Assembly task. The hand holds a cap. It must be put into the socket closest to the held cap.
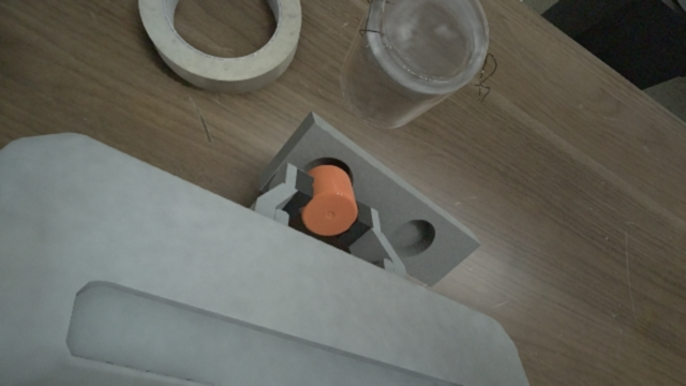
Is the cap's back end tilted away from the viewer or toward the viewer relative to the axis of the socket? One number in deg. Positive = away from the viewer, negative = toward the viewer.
1.5
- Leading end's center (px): (325, 186)
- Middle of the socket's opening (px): (325, 183)
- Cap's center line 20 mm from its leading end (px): (329, 210)
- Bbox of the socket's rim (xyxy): [296, 157, 353, 207]
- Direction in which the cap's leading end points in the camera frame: [-0.13, -0.57, 0.81]
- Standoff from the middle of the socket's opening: 4.1 mm
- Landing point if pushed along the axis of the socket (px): (324, 182)
